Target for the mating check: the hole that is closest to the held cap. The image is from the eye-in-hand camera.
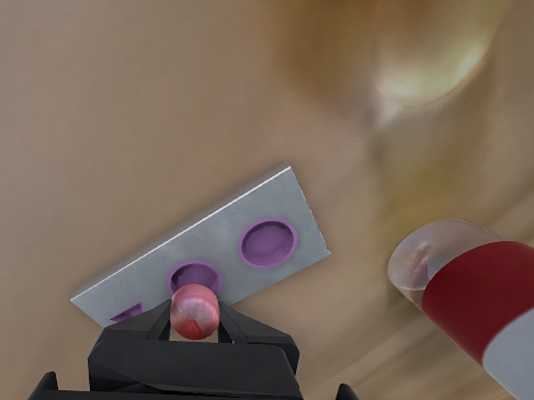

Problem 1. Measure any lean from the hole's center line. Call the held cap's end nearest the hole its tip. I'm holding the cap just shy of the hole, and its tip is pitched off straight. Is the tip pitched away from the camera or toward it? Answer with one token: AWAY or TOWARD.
AWAY
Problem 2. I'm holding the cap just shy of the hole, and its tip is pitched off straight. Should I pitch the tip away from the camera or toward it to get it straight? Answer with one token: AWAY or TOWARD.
TOWARD
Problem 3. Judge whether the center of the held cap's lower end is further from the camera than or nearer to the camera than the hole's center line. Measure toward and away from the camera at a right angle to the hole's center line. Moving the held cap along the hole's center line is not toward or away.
further
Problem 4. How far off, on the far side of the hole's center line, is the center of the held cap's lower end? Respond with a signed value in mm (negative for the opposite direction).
13.4
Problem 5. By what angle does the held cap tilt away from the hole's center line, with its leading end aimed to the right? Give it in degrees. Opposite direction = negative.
3
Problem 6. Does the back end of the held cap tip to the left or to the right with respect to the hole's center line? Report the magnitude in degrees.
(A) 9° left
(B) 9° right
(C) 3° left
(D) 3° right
C
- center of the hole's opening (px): [194, 283]
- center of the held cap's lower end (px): [194, 305]
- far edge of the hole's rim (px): [196, 302]
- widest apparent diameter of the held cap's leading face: 47 px
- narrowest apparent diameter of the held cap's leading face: 42 px
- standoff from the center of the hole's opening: 6.9 mm
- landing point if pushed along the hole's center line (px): [194, 298]
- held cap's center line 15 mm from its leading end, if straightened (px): [196, 322]
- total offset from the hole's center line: 13.4 mm
